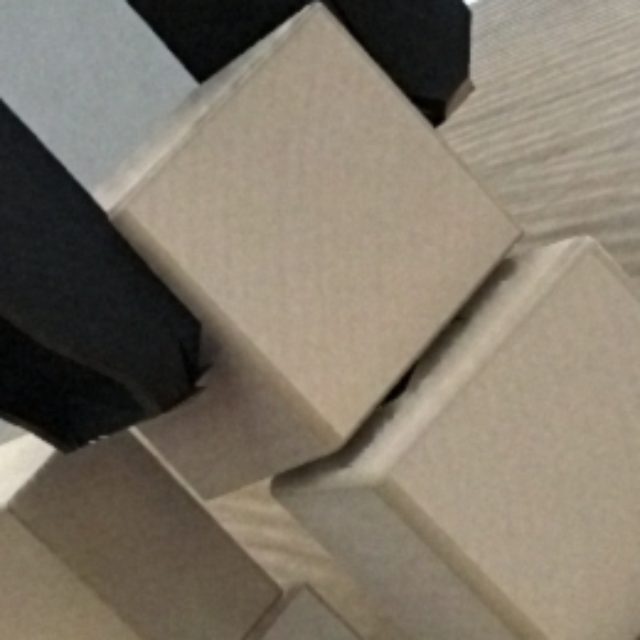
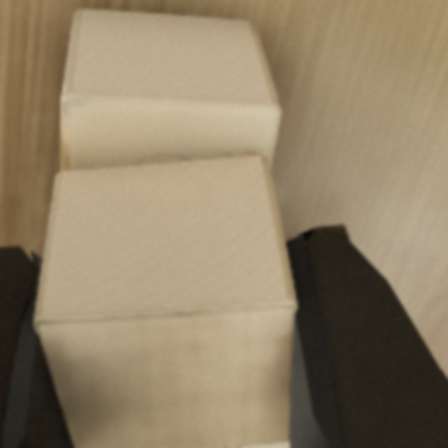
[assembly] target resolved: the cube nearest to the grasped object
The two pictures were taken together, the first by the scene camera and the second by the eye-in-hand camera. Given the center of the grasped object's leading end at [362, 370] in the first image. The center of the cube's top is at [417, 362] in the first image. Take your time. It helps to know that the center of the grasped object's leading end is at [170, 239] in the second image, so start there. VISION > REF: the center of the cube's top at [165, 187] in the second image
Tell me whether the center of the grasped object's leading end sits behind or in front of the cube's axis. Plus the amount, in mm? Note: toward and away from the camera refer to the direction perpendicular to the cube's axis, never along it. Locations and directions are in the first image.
8 mm behind
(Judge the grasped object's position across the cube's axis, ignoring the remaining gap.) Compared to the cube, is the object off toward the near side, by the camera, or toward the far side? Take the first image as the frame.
Toward the far side, 8 mm.
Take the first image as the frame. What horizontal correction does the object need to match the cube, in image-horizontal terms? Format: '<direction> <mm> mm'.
right 4 mm
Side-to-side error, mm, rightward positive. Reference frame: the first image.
-4 mm
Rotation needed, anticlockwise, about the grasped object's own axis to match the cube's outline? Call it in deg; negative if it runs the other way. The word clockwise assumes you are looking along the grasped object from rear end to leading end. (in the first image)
-10
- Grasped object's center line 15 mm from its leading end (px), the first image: [257, 259]
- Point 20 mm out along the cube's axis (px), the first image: [271, 210]
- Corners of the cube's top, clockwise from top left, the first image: [462, 264], [590, 226], [365, 477], [258, 488]
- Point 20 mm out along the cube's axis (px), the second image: [170, 281]
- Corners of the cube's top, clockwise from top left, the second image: [60, 96], [285, 108], [253, 263], [59, 255]
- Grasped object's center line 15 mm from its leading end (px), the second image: [173, 310]
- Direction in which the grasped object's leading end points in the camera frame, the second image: [0.00, -0.58, 0.81]
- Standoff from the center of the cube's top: 1 mm
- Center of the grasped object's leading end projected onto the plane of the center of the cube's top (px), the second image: [170, 233]
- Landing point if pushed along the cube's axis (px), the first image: [372, 381]
